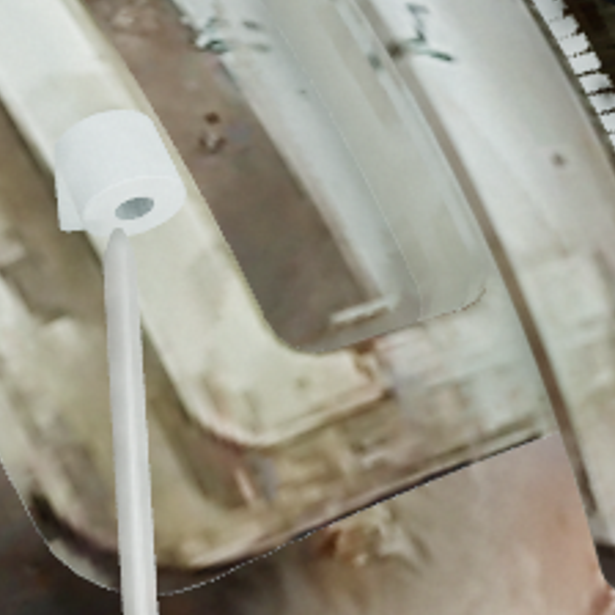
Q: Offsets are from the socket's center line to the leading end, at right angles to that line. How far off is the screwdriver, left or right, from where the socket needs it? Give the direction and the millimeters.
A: 4.0 mm left
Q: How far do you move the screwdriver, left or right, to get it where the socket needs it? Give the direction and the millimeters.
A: 4.0 mm right
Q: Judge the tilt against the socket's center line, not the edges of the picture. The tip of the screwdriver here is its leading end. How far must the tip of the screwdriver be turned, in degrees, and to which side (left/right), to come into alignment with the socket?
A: 15 degrees, left
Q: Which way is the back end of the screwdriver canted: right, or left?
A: It's canted left.
